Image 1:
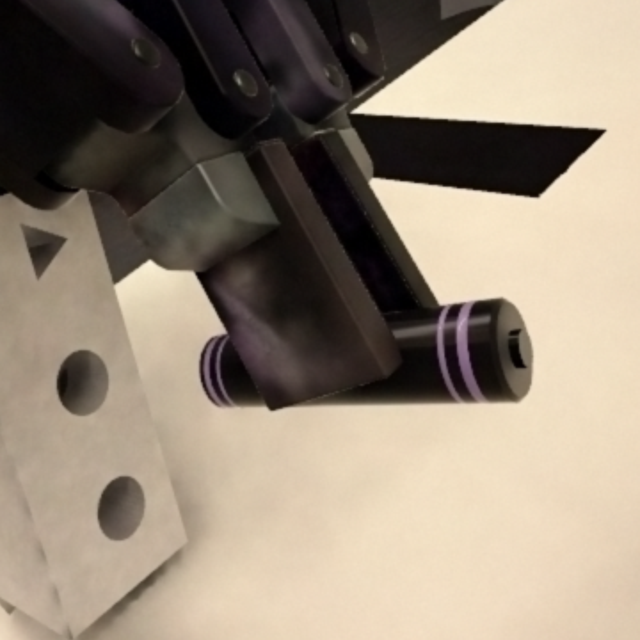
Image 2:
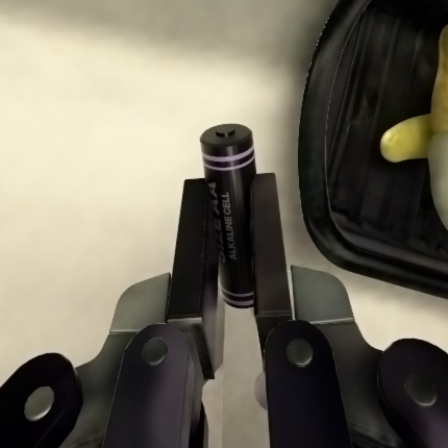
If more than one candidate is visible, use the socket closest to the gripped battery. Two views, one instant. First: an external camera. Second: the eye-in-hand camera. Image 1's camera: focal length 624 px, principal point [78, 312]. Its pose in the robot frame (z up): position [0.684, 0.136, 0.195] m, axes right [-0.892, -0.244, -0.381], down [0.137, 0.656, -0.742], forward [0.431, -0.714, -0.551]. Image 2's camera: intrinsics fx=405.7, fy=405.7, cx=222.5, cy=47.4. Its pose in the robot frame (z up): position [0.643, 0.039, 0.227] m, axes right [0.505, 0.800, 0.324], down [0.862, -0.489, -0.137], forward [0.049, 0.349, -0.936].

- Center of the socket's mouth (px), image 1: [83, 382]
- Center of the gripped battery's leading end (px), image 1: [221, 371]
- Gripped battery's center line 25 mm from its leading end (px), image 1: [343, 362]
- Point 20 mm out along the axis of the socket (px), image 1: [144, 387]
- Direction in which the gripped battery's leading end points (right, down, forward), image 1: [-0.62, 0.13, 0.77]
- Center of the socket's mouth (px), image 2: [278, 389]
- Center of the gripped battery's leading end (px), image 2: [244, 290]
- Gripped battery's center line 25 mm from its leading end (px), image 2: [235, 213]
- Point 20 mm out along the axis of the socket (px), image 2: [275, 329]
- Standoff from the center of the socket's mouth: 33.4 mm
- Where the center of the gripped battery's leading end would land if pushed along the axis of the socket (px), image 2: [250, 390]
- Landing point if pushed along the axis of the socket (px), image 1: [109, 367]
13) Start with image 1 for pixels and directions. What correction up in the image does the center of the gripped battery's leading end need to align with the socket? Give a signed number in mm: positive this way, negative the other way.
-3.9
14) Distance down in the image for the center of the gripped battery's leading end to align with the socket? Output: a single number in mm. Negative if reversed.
3.9
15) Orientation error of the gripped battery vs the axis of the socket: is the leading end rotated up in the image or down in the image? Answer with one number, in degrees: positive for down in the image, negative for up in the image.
5
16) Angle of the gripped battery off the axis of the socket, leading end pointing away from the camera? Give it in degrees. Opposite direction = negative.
-1
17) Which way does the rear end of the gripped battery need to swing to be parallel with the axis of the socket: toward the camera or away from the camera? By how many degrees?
1° toward
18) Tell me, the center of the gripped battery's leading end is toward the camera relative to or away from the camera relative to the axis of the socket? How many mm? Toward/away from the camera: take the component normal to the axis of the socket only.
7.5 mm away
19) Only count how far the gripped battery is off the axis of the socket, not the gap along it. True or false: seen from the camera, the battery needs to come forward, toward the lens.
True
